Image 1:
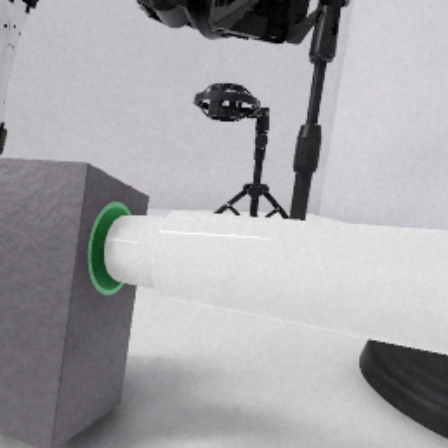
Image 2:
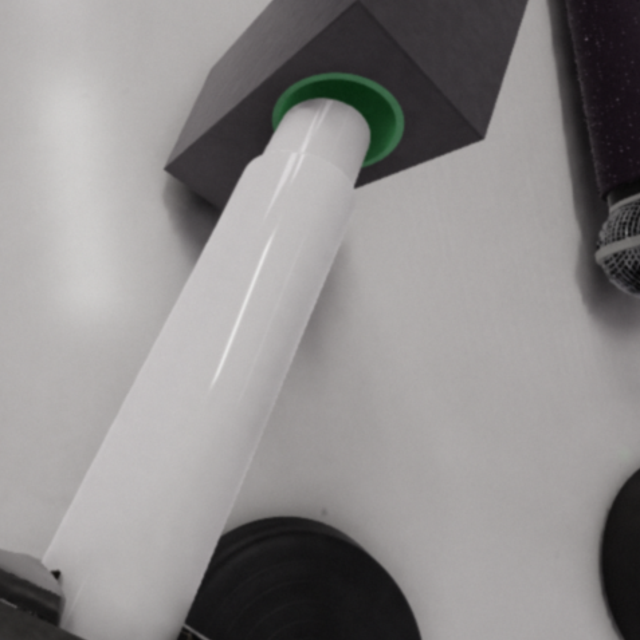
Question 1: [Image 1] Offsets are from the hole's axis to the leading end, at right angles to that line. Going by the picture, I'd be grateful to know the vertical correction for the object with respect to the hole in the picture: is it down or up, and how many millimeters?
Down, 0.6 mm

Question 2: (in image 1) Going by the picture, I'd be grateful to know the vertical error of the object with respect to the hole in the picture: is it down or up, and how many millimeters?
Up, 0.6 mm

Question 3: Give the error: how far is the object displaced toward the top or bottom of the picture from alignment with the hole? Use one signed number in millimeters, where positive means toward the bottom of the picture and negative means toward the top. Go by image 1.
-0.6 mm

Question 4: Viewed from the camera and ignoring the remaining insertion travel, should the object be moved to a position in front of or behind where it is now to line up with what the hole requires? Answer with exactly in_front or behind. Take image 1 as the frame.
behind

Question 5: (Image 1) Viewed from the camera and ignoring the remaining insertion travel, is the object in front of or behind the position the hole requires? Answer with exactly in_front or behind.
in_front

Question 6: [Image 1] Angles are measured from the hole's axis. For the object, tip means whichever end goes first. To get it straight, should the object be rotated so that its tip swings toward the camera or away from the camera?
Toward the camera
